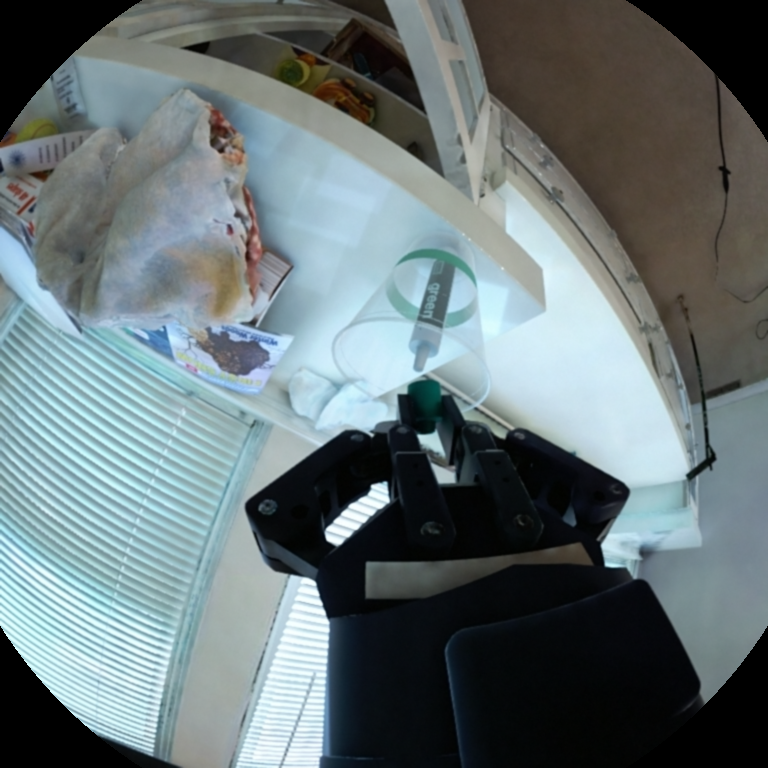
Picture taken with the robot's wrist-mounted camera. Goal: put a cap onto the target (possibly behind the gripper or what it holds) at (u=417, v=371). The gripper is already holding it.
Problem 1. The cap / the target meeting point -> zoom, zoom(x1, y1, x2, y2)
zoom(360, 330, 460, 430)
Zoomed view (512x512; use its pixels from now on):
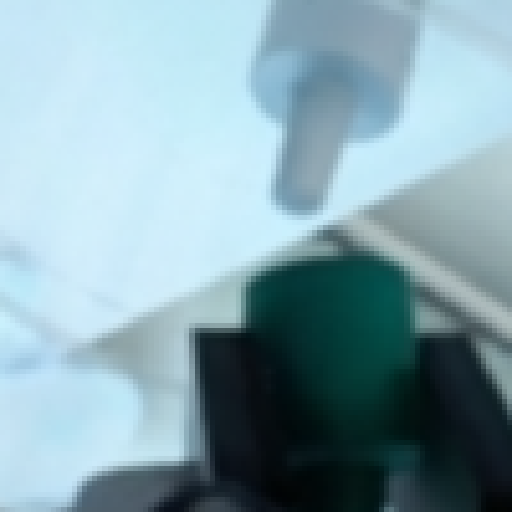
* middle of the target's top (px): (293, 212)
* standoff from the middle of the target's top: 4.3 mm
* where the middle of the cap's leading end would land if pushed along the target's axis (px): (334, 246)

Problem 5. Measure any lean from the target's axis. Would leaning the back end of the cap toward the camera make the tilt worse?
No

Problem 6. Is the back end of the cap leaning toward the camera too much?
No

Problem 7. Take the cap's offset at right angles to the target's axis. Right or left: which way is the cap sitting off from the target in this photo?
right

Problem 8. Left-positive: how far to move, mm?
5.2 mm

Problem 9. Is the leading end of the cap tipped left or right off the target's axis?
left
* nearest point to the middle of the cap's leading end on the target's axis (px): (284, 246)

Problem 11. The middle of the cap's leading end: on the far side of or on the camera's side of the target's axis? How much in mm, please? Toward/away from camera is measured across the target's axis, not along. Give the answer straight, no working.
4.5 mm to the far side

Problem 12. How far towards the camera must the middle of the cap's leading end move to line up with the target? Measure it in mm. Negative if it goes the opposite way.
4.5
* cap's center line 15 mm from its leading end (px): (331, 414)
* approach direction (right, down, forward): [0.28, -0.84, 0.47]
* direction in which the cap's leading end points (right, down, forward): [0.00, -0.94, 0.34]
